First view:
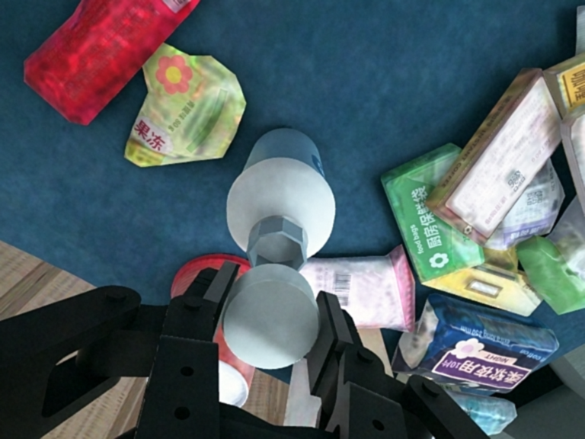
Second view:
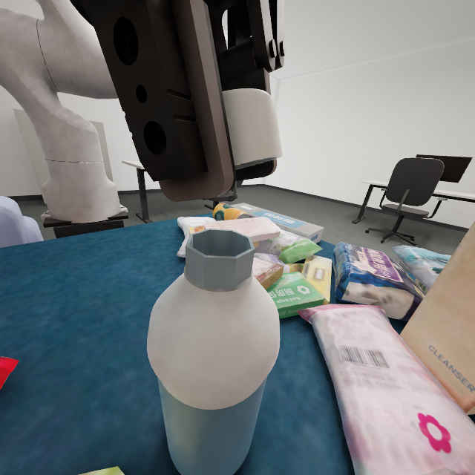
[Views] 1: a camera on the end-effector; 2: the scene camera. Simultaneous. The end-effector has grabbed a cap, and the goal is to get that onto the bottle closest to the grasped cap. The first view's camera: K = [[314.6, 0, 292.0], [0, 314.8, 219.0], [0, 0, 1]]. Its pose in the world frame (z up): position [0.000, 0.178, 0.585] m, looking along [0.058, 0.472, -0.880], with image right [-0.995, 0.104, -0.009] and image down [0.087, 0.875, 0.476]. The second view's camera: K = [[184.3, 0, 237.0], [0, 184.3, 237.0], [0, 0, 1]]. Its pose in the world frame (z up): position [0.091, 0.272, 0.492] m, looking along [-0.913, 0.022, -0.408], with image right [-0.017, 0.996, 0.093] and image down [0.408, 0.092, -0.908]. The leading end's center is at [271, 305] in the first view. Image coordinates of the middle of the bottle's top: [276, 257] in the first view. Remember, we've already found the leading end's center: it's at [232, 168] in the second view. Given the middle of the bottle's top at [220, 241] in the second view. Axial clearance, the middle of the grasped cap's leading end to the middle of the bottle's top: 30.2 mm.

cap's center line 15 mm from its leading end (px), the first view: [271, 323]
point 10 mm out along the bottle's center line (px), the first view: [275, 269]
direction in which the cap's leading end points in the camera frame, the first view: [-0.05, -0.16, 0.98]
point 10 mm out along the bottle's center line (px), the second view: [222, 219]
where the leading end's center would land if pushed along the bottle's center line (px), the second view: [227, 242]
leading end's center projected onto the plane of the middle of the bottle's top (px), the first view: [275, 262]
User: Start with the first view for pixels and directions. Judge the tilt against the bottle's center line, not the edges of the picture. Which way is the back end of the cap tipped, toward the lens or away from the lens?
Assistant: Toward the lens
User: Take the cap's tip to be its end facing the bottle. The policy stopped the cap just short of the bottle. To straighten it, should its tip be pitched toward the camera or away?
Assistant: Its tip should be pitched toward the camera.
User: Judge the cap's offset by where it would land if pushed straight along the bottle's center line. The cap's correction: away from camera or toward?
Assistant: Toward the camera.
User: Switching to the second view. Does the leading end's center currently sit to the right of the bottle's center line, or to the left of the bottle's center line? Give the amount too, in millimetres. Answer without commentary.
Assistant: right, 3 mm
